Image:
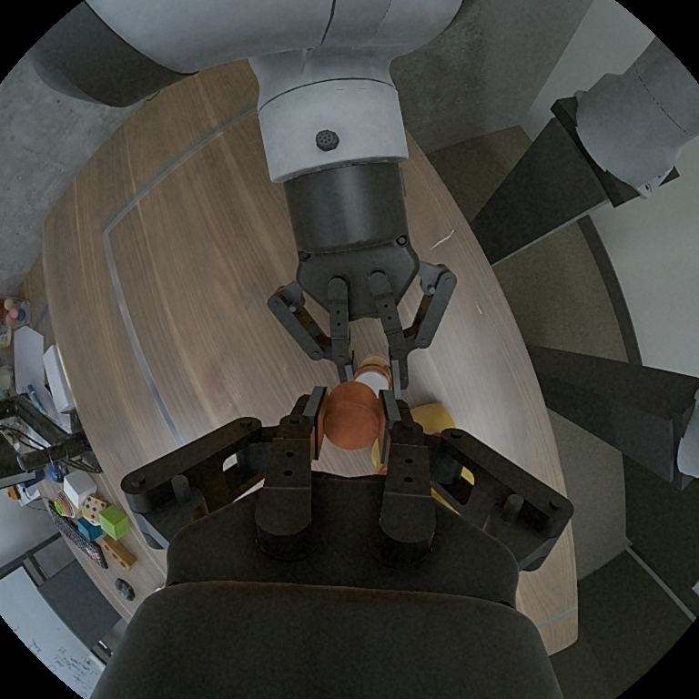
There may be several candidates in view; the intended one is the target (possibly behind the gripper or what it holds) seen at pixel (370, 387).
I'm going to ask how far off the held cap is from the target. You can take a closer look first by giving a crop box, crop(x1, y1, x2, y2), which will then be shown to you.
crop(290, 340, 400, 450)
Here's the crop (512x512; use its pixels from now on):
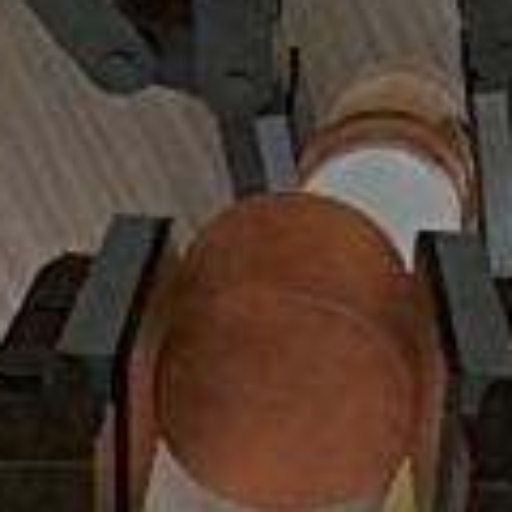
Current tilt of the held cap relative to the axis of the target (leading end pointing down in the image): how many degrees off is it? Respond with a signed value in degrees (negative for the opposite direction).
-10
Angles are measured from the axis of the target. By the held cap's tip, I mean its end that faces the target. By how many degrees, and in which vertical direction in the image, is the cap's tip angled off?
10° up
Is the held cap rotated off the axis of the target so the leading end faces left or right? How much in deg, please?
Left, 6°
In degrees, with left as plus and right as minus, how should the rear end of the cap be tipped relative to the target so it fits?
+6°
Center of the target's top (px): (377, 221)
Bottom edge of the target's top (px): (376, 300)
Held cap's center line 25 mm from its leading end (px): (287, 409)
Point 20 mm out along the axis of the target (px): (367, 255)
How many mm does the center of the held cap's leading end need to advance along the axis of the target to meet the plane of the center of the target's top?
Unclear when looking along the axis: probably 34 to 55 mm. A side view would help.
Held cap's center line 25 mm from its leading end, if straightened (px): (260, 368)
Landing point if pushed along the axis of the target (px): (324, 231)
